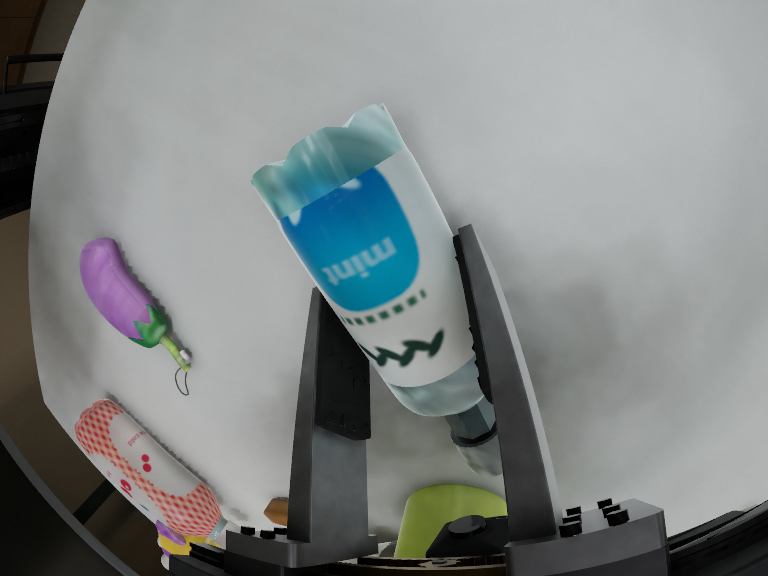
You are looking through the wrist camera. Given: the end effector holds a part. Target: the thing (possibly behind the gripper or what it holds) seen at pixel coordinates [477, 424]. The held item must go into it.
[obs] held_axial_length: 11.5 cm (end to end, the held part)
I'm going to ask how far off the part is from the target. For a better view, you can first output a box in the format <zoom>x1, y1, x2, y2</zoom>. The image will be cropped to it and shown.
<zoom>350, 260, 580, 490</zoom>
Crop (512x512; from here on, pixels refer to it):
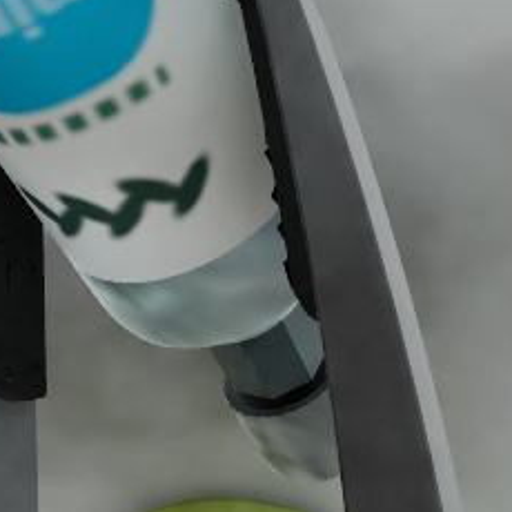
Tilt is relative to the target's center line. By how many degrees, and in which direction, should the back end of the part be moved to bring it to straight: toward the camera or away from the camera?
8°, away from the camera
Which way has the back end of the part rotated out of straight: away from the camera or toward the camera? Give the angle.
Toward the camera, 8°
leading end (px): (276, 354)
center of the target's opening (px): (284, 365)
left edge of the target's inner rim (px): (233, 393)
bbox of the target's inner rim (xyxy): [232, 324, 338, 410]
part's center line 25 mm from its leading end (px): (226, 264)
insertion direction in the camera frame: [0.50, 0.83, 0.24]
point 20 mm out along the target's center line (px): (241, 290)
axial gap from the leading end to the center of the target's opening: 4.6 mm
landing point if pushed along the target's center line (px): (285, 370)
